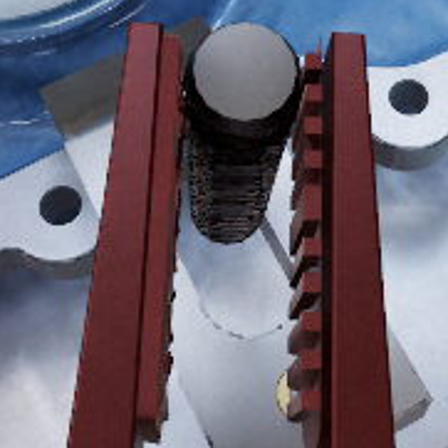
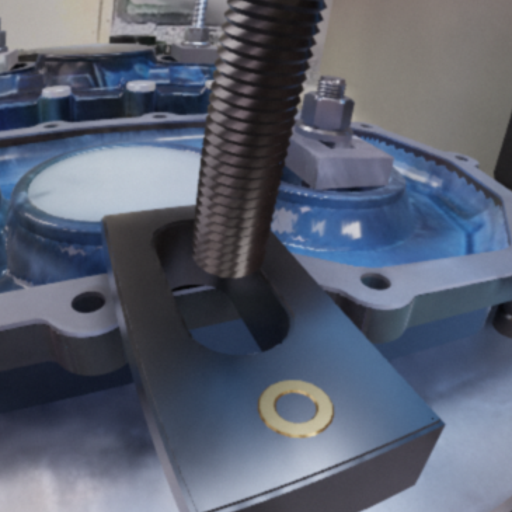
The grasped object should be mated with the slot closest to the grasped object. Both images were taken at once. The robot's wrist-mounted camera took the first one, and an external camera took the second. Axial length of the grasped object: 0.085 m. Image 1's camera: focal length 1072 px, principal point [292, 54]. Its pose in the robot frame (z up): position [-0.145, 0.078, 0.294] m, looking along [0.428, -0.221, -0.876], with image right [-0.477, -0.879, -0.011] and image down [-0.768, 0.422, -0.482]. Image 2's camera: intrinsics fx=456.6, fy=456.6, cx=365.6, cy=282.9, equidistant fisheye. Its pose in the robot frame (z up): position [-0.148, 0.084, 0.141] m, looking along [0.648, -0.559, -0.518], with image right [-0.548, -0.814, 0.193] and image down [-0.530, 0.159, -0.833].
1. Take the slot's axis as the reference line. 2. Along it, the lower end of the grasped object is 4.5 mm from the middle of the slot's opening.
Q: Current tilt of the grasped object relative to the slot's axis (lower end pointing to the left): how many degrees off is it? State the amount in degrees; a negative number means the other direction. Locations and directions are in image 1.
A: +3
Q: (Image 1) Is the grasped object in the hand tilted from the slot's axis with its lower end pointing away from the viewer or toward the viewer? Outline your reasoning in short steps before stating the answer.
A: Lower end at [227, 206]
50 mm back along its center line: [235, 142]
If it were straight, that would be at [207, 92]
The difference has a component of 52.9 px toward the viewer
At about 5.84 px/mm, that's 52.9 / 5.84 = 9.1 mm
Its top leans asin(9.1 / 50) = 10° that way, so its lower end points away from the viewer
Final answer: Away
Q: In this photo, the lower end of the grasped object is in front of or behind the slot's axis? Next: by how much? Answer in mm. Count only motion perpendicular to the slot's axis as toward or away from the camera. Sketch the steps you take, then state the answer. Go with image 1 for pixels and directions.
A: Image 1: lower end at [227, 206], slot at [216, 223]
Image 2: lower end at [228, 252], slot at [213, 274]
Let g be the gap along the axis, d the offset away from image 1's camera, and s the offset to the right in image 1
s ≈ 2.9 mm
In image 1 it looks 2.6 mm out along the axis: 0.35 g + 0.94 d - 0.02 s = 2.6
In image 2 it looks 4.5 mm out along the axis: 0.84 g + 0.54 d + 0.02 s = 4.5
Solving: g = 4.6 mm, d = 1.1 mm
Final answer: Behind, 1.1 mm
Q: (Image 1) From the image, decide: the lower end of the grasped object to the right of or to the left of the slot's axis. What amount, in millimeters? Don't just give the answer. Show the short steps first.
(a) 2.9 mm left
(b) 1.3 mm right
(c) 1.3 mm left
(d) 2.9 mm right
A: Lower end at [227, 206], slot at [216, 223]
Gap along the axis ≈ 4.5 mm
Pushed straight in, it lands at [229, 214]
Its miss has a component of 14.4 px to the right
Scale that way ≈ 5.02 px/mm
Offset = 14.4 / 5.02 = 2.9 mm
Final answer: d
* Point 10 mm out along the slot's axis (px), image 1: [212, 205]
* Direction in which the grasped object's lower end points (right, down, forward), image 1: [-0.08, 0.33, 0.94]
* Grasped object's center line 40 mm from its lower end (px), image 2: [263, 56]
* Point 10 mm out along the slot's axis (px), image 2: [215, 230]
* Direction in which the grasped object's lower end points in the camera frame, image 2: [-0.30, 0.72, 0.63]
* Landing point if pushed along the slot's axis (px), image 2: [227, 271]
